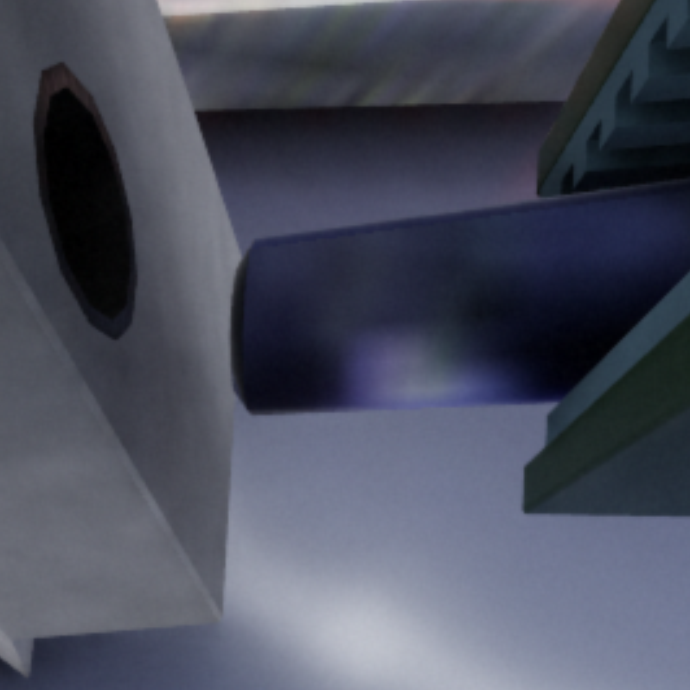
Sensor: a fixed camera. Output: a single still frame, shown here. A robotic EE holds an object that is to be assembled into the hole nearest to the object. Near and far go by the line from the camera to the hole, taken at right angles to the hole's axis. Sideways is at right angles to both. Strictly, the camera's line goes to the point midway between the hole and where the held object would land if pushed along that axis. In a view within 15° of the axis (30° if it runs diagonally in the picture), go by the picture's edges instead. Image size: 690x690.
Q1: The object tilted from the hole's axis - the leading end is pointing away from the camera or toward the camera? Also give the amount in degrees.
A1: 4° toward
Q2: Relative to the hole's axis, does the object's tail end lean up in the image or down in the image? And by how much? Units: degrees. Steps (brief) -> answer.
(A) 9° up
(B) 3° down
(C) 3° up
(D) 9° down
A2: Leading end at [237, 331]
20 mm back along its center line: [555, 304]
If it were straight, that would be at [560, 251]
The difference has a component of 52.9 px down in the image
At about 16.09 px/mm, that's 52.9 / 16.09 = 3.3 mm
Its tail end leans asin(3.3 / 20) = 9° that way, so its leading end points up in the image
Answer: D
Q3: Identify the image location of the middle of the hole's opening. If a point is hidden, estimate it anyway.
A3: [91, 209]
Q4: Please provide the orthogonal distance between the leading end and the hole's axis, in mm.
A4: 12.2
